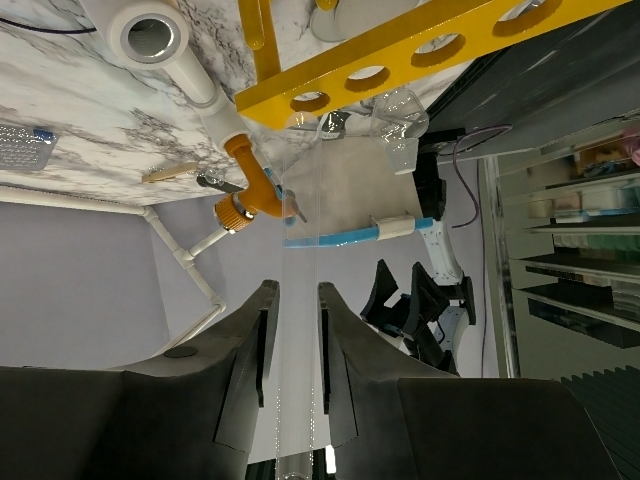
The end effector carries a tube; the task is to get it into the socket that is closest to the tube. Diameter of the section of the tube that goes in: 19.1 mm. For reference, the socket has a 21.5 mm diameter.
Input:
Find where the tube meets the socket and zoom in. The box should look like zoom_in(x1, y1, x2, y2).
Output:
zoom_in(150, 20, 380, 250)
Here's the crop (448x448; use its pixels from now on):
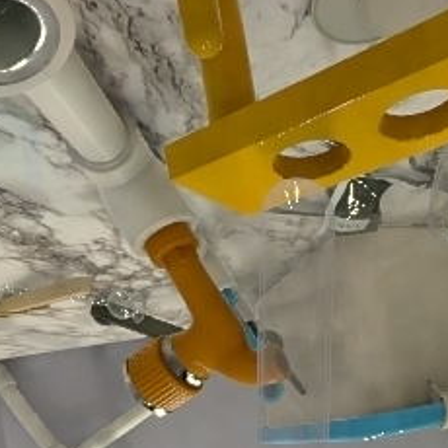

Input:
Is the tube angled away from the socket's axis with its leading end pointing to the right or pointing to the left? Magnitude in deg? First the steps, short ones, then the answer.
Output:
Leading end at [299, 181]
50 mm back along its center line: [294, 370]
If it were straight, that would be at [329, 367]
The difference has a component of 35.1 px to the left
At about 3.72 px/mm, that's 35.1 / 3.72 = 9.4 mm
Its back end leans asin(9.4 / 50) = 11° that way, so its leading end points to the right
Final answer: 11° right

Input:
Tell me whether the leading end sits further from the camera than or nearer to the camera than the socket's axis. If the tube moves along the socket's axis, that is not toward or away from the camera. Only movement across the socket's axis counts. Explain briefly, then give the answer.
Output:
Leading end at [299, 181], socket at [312, 161]
Gap along the axis ≈ 7.7 mm
Pushed straight in, it lands at [294, 152]
Its miss has a component of 12.3 px nearer to the camera
Scale that way ≈ 1.76 px/mm
Offset = 12.3 / 1.76 = 7.0 mm
Final answer: Nearer

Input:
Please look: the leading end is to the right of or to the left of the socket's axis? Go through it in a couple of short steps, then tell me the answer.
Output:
Leading end at [299, 181], socket at [312, 161]
Gap along the axis ≈ 7.7 mm
Pushed straight in, it lands at [294, 152]
Its miss has a component of 15.9 px to the left
Scale that way ≈ 3.69 px/mm
Offset = 15.9 / 3.69 = 4.3 mm
Final answer: Left

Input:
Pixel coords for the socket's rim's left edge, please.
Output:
[272, 168]

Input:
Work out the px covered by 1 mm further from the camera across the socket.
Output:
1.7

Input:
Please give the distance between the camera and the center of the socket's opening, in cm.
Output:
16.6 cm

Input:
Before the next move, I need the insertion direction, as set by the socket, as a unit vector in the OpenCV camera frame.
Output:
[-0.16, -0.99, -0.03]

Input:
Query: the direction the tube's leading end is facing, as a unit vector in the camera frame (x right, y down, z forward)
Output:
[0.03, -1.00, -0.03]
